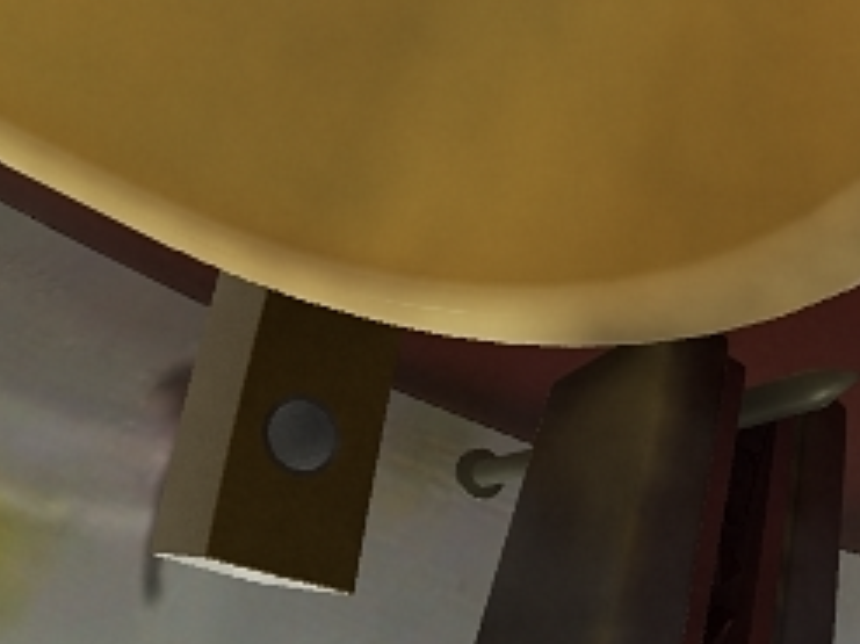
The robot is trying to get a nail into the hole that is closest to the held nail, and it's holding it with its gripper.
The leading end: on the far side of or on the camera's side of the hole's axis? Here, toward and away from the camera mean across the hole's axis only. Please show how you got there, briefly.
Leading end at [478, 474], hole at [301, 435]
Gap along the axis ≈ 26.2 mm
Pushed straight in, it lands at [395, 488]
Its miss has a component of 76.0 px away from the camera
Scale that way ≈ 6.83 px/mm
Offset = 76.0 / 6.83 = 11.1 mm
Answer: Far side

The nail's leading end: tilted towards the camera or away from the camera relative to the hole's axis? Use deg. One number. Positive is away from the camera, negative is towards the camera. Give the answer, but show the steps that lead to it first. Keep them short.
Leading end at [478, 474]
50 mm back along its center line: [770, 401]
If it were straight, that would be at [773, 411]
The difference has a component of 0.0 px away from the camera
At about 9.67 px/mm, that's 0.0 / 9.67 = 0.0 mm
Its rear end leans asin(0.0 / 50) = 0° that way
Answer: 0

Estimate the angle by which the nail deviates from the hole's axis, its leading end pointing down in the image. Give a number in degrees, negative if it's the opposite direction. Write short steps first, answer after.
Leading end at [478, 474]
50 mm back along its center line: [770, 401]
If it were straight, that would be at [773, 411]
The difference has a component of 11.1 px up in the image
At about 13.09 px/mm, that's 11.1 / 13.09 = 0.8 mm
Its rear end leans asin(0.8 / 50) = 1° that way, so its leading end points down in the image
Answer: 1

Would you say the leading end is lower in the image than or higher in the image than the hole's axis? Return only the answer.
Lower

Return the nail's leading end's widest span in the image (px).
52 px

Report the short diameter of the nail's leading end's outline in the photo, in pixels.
45 px

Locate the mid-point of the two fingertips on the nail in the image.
[696, 402]

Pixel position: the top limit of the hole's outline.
[292, 401]

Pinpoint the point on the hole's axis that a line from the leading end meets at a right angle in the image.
[367, 411]
